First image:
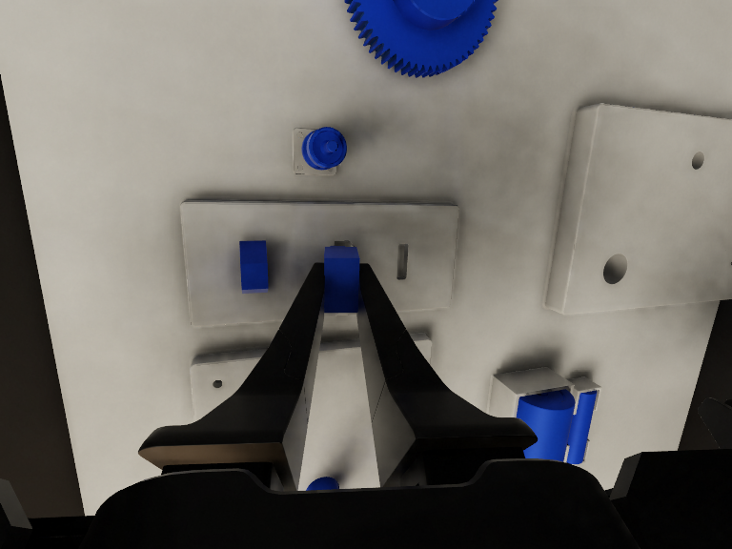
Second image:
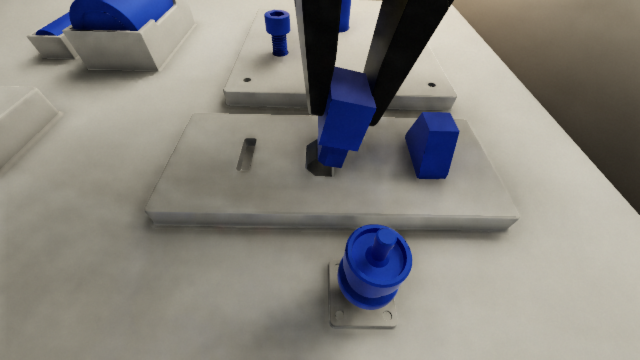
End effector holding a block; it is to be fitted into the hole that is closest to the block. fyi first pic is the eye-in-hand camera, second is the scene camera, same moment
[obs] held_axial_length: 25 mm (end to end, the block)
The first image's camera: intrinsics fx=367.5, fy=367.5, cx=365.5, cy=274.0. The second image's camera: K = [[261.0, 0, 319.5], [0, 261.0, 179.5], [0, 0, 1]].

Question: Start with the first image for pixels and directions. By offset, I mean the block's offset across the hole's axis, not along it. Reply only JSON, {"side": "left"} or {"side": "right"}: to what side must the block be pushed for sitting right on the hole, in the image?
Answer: {"side": "right"}

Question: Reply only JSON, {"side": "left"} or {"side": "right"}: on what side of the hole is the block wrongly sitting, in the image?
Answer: {"side": "left"}

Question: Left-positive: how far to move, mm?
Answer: -3 mm

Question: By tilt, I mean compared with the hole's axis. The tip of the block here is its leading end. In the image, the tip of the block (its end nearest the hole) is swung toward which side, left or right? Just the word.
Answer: right

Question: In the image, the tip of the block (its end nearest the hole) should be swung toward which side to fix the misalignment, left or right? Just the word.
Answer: left

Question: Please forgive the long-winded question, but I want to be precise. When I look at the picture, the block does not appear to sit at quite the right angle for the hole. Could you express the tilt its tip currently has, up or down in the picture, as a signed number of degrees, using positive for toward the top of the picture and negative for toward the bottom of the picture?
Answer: +4°

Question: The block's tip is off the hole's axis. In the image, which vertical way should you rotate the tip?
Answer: Down

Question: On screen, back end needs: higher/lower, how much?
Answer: Higher, 4°
